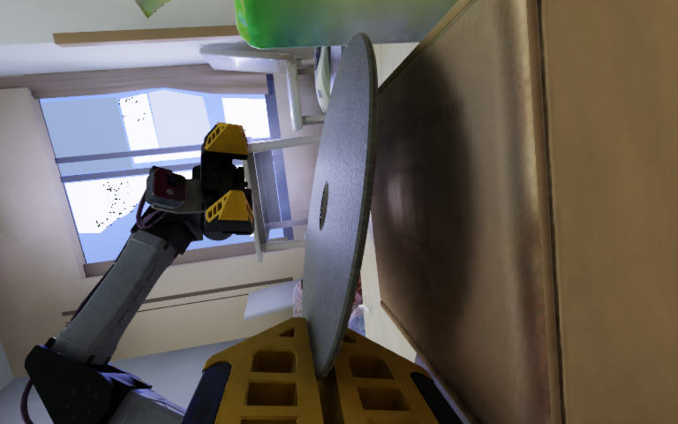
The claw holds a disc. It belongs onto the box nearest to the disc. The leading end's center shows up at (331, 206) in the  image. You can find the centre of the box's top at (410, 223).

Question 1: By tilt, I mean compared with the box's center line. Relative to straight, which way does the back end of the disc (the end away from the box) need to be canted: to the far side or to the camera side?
Far side

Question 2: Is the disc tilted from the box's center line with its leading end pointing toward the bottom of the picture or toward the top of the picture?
Down

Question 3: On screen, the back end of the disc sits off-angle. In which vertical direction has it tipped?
Up

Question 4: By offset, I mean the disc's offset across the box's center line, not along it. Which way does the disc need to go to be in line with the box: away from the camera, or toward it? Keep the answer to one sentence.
It needs to go toward the camera.

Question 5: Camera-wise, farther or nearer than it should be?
Farther

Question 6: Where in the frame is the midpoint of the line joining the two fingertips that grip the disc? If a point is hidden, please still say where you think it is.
(310, 333)

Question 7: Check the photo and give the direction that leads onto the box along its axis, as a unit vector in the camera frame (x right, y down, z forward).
[0.98, -0.13, 0.14]

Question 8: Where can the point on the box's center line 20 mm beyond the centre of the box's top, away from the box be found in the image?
(346, 231)

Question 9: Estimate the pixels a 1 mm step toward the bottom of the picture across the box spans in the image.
3.3

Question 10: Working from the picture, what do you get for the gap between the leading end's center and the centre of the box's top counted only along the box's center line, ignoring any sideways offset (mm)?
22.5

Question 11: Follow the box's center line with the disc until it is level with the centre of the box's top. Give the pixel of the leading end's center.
(398, 198)

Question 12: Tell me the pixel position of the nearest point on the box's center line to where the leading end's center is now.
(338, 232)
